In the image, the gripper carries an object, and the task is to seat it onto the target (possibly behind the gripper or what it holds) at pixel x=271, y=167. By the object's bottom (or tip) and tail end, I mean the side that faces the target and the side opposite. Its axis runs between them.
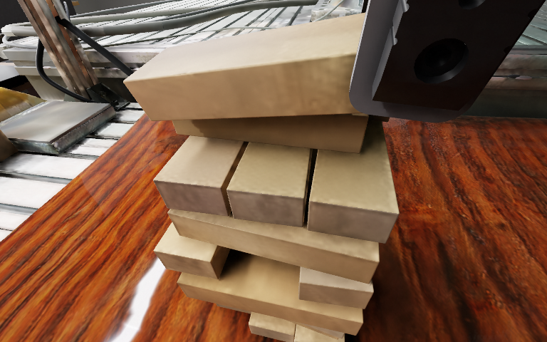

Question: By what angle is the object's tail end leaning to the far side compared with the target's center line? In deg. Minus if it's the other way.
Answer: -5

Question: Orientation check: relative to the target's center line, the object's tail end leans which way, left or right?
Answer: Left

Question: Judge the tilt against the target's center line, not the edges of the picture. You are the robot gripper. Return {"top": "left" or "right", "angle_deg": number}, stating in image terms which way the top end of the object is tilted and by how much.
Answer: {"top": "left", "angle_deg": 11}

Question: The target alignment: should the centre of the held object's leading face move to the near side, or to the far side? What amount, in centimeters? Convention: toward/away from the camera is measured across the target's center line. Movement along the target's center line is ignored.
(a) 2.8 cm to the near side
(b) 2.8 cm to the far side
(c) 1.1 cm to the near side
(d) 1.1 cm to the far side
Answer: c

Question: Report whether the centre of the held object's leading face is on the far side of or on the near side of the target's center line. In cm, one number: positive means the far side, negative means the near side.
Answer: 1.1

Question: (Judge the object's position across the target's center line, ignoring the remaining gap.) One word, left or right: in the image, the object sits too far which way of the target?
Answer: left

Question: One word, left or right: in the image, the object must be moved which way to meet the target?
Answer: right

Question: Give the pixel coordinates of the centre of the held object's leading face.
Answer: (260, 95)

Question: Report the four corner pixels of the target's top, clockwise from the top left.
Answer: (249, 142), (314, 151), (299, 201), (220, 186)

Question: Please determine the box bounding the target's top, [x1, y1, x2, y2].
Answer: [220, 142, 314, 201]

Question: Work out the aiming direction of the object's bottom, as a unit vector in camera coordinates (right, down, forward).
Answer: [0.23, 0.67, 0.70]

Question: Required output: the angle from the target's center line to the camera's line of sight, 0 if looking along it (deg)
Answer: 50 degrees

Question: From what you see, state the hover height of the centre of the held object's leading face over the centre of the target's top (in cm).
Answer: 2.1 cm

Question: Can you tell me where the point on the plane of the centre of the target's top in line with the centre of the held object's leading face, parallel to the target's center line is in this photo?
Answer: (265, 148)

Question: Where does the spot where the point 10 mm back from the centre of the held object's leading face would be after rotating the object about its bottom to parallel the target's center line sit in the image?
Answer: (257, 62)
